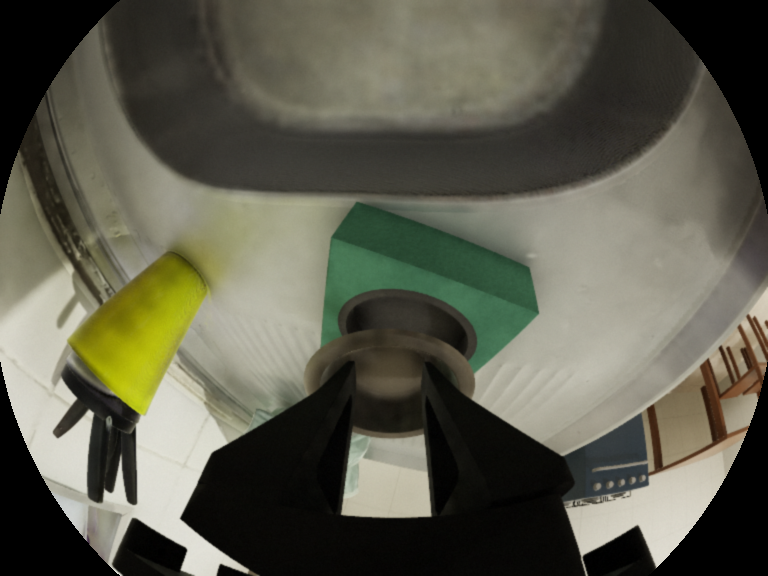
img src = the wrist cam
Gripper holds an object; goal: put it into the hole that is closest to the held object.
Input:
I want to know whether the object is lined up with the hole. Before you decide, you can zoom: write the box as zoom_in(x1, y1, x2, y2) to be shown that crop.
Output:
zoom_in(320, 260, 560, 500)
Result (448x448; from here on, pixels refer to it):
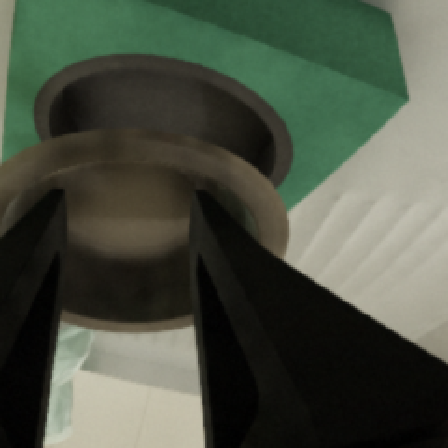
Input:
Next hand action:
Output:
Swing the object's tail end 9.3 degrees left and 17.6 degrees to the far side, pivoting on its leading end. Shift the object 3.6 mm right and 9.6 mm to the near side. Then guide it straight in.
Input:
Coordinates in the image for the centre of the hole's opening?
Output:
[159, 149]
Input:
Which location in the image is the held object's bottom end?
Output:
[130, 200]
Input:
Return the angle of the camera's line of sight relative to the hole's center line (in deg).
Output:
56.2 degrees
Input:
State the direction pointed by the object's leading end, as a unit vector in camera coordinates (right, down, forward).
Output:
[0.05, -0.48, 0.88]
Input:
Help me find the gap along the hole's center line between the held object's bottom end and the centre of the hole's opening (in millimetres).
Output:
9.9 mm
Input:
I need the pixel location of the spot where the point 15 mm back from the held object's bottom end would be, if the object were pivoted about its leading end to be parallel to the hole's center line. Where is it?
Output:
[115, 256]
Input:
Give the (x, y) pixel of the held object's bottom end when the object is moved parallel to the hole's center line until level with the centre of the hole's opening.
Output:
[139, 166]
